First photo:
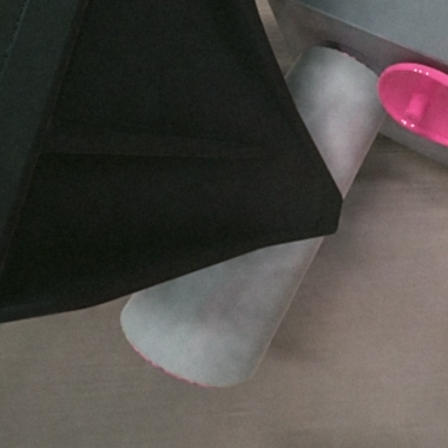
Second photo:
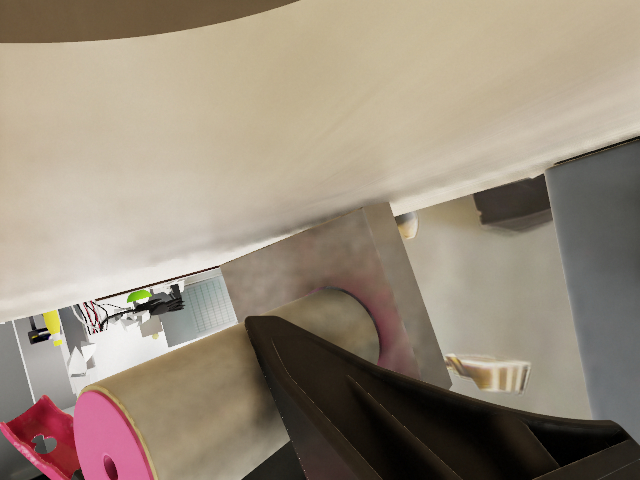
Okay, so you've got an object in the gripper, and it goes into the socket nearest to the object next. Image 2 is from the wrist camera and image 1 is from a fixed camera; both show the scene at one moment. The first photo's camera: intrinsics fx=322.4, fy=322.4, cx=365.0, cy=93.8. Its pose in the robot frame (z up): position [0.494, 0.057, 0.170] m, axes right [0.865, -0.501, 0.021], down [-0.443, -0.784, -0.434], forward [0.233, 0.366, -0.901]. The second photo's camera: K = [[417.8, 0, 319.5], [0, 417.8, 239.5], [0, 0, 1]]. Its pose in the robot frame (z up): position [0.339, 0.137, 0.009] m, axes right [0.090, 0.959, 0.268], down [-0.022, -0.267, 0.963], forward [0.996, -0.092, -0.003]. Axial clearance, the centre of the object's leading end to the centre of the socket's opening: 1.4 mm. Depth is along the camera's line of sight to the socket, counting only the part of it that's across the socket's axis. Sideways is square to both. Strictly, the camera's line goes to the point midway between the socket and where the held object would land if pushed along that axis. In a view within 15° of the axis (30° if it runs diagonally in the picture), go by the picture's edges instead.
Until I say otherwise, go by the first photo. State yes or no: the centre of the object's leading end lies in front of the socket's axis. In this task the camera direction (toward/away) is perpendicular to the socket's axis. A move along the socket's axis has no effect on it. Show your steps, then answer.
The first photo: leading end at (347, 78), socket at (353, 78)
The second photo: leading end at (337, 336), socket at (335, 335)
Let g be the gap along the axis, d the offset away from the first photo's camera, and s the offset to the right in the first photo
s ≈ -1.9 mm
In the first photo it looks 1.6 mm out along the axis: 0.91 g + 0.41 d = 1.6
In the second photo it looks 0.5 mm across the axis (down is positive): -0.8 d - 0.6 s = 0.5
Solving: g = 1.4 mm, d = 0.8 mm
So: no
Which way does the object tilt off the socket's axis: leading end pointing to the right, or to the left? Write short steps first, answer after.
Leading end at (347, 78)
50 mm back along its center line: (281, 188)
If it were straight, that would be at (277, 185)
The difference has a component of 5.3 px to the right
At about 2.79 px/mm, that's 5.3 / 2.79 = 1.9 mm
Its back end leans asin(1.9 / 50) = 2° that way, so its leading end points to the left
So: left
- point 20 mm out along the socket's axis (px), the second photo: (308, 352)
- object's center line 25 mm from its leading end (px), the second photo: (301, 357)
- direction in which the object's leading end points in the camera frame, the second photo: [0.60, -0.15, 0.78]
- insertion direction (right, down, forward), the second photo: [0.57, -0.16, 0.80]
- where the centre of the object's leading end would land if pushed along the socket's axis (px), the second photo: (339, 335)
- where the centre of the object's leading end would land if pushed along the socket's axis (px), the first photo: (348, 76)
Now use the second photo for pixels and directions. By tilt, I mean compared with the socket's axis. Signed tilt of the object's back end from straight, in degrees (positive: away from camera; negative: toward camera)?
+2°
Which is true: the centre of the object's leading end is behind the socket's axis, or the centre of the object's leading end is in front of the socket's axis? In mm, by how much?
2.0 mm in front
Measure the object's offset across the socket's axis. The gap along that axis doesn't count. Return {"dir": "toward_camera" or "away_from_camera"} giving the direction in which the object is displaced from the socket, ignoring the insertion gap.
{"dir": "toward_camera"}
